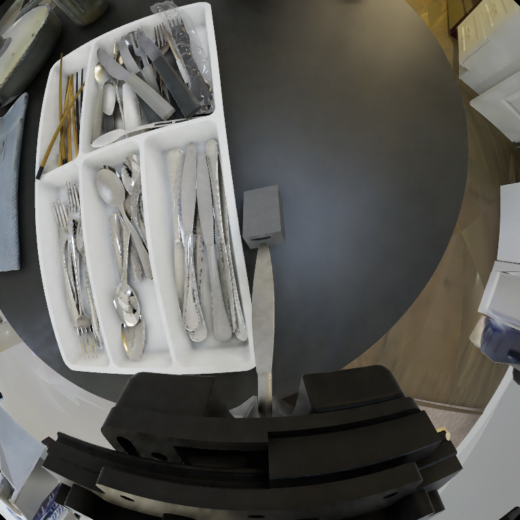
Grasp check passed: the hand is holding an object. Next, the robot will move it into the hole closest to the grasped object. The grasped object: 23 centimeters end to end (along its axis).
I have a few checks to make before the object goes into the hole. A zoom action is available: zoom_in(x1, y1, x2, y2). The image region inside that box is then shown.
zoom_in(210, 200, 310, 300)
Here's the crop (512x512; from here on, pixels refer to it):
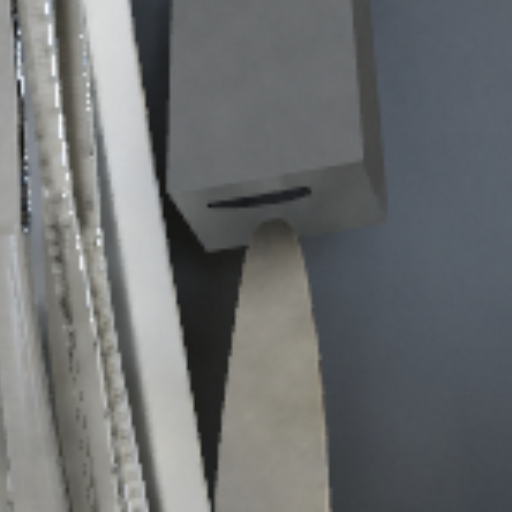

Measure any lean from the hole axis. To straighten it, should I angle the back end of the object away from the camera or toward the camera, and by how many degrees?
Away from the camera, 8 degrees

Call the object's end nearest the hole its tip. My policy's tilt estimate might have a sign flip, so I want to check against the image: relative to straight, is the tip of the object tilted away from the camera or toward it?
The tip is tilted away from the camera.

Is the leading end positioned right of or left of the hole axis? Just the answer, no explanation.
Right

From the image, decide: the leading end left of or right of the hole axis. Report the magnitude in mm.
Right, 2 mm
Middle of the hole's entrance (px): [260, 200]
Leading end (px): [272, 219]
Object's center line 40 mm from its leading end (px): [275, 417]
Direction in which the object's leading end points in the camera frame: [-0.01, -0.81, 0.58]
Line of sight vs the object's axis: 50°
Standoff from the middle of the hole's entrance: 2 mm
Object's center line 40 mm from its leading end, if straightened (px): [277, 434]
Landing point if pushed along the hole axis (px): [271, 208]
